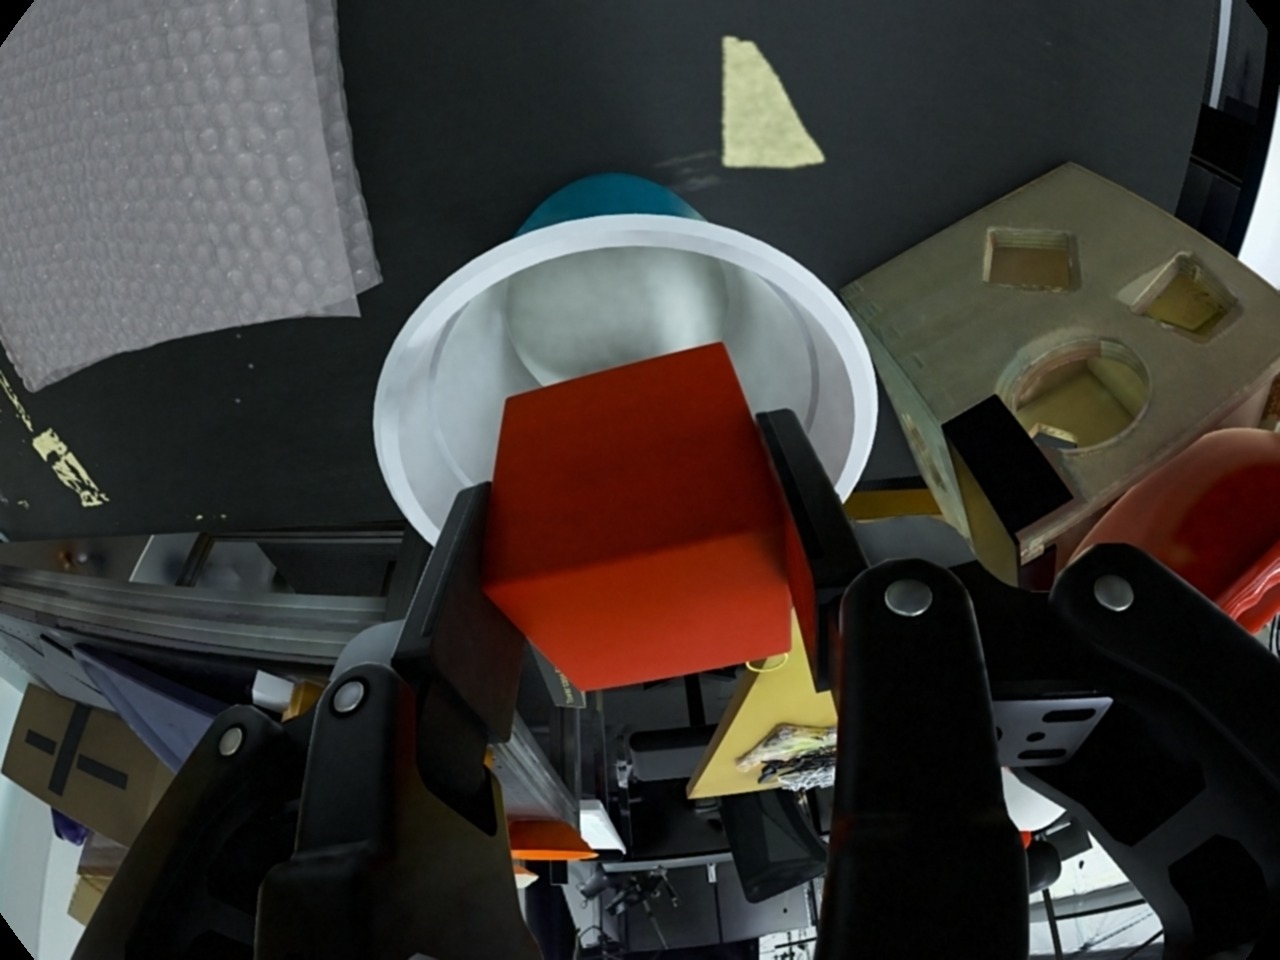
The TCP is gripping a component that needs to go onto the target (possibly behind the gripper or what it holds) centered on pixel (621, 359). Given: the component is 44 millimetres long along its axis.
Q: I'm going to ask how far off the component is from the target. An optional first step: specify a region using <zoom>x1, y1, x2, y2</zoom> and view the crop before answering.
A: <zoom>380, 290, 810, 720</zoom>
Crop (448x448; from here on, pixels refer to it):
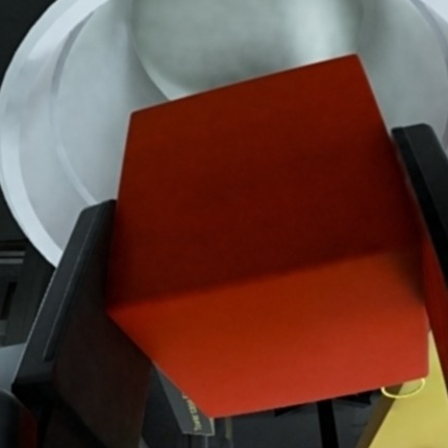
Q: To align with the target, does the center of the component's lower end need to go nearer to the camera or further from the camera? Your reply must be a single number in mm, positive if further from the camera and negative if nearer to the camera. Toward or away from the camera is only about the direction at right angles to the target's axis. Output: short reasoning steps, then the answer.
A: Leading end at (269, 163), target at (251, 72)
Gap along the axis ≈ 29.0 mm
Pushed straight on, it lands at (261, 86)
Its miss has a component of 14.2 px further from the camera
Scale that way ≈ 3.41 px/mm
Offset = 14.2 / 3.41 = 4.2 mm
Answer: -4.2
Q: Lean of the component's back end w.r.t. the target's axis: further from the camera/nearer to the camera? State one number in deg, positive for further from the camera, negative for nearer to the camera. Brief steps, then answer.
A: Leading end at (269, 163)
30 mm back along its center line: (284, 283)
If it were straight, that would be at (282, 280)
The difference has a component of 2.7 px further from the camera
At about 3.44 px/mm, that's 2.7 / 3.44 = 0.8 mm
Its back end leans asin(0.8 / 30) = 2° that way, so its leading end points nearer to the camera
Answer: 2
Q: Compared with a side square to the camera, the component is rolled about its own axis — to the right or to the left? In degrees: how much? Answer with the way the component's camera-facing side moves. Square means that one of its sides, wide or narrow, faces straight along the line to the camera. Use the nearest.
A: left, 9 degrees
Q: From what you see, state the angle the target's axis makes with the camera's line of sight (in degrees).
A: 32 degrees
